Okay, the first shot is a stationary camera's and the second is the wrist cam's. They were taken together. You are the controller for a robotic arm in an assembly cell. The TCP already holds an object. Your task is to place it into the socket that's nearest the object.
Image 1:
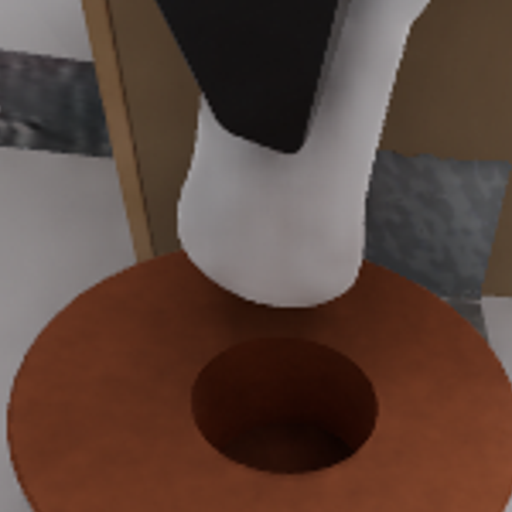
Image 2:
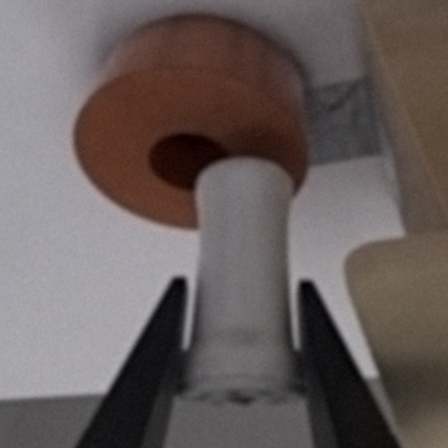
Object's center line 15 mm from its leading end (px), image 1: [283, 174]
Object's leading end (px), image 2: [244, 182]

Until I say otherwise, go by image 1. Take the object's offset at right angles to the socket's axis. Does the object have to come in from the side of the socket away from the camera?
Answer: Yes

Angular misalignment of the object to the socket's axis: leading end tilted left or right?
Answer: Left

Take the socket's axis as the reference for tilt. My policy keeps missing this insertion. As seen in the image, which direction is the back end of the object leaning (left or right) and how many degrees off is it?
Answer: Right, 9 degrees

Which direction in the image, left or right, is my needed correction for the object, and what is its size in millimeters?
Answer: Right, 1.9 mm

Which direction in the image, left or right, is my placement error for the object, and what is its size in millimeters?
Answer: Left, 1.9 mm
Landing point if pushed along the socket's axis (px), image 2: [246, 149]
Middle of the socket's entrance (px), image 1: [287, 401]
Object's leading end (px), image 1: [271, 248]
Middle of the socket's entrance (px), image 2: [191, 164]
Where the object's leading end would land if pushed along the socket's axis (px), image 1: [273, 312]
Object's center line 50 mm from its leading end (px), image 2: [241, 370]
